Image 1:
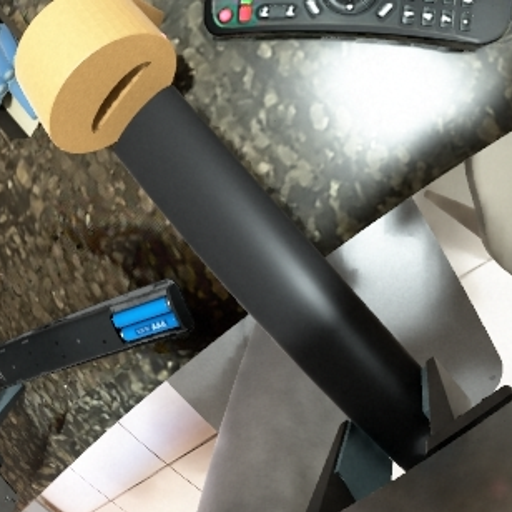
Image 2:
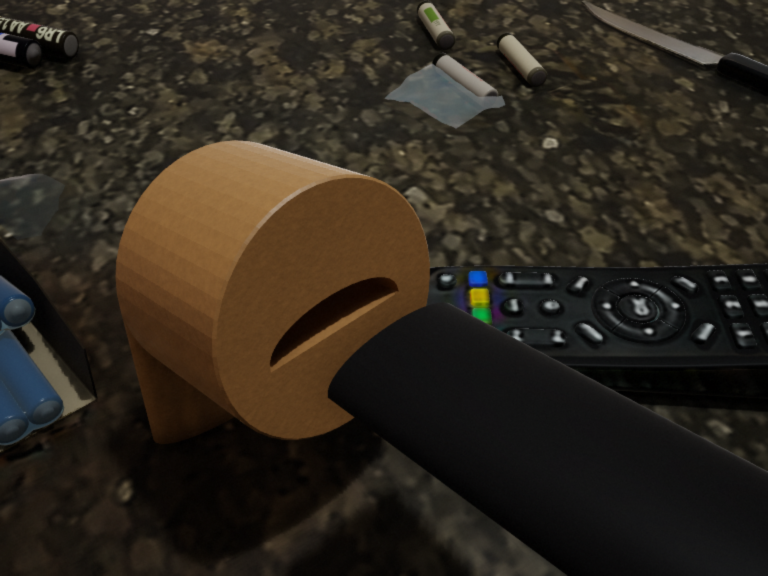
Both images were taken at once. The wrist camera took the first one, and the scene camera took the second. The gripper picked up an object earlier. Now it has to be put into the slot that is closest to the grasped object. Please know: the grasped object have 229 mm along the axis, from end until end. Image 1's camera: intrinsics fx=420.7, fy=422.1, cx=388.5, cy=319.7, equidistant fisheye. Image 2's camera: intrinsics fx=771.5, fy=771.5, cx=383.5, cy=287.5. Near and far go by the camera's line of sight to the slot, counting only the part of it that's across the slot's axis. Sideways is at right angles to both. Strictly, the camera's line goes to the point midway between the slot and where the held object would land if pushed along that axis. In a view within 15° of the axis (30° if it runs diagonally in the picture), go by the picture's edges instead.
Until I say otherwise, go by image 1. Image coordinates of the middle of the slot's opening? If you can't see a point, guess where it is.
[115, 96]
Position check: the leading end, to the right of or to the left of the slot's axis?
Right
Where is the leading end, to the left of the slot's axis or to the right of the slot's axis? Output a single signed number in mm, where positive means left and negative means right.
-1.6
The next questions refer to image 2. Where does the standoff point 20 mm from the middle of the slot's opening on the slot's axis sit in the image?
[394, 342]
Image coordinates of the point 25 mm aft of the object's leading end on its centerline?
[480, 389]
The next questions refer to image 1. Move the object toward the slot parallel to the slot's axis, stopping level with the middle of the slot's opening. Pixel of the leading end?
[118, 93]
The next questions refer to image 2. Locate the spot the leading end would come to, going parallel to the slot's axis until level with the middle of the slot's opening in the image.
[340, 311]
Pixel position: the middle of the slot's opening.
[335, 312]
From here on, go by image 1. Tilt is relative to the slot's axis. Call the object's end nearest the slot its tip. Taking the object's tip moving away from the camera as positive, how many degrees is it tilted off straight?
-4°
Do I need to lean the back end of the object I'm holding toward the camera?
Yes.
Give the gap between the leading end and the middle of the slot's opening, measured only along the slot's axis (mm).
17.9
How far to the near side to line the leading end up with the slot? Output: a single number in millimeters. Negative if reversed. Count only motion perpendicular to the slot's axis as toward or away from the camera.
0.0
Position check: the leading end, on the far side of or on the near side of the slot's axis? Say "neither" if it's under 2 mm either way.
neither
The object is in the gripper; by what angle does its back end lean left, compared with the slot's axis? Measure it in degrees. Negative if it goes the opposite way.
0
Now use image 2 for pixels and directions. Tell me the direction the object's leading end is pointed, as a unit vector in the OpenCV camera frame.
[-0.68, -0.37, 0.64]
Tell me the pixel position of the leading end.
[393, 338]
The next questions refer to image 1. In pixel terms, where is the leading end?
[137, 119]
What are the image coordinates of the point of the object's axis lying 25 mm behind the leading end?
[170, 159]
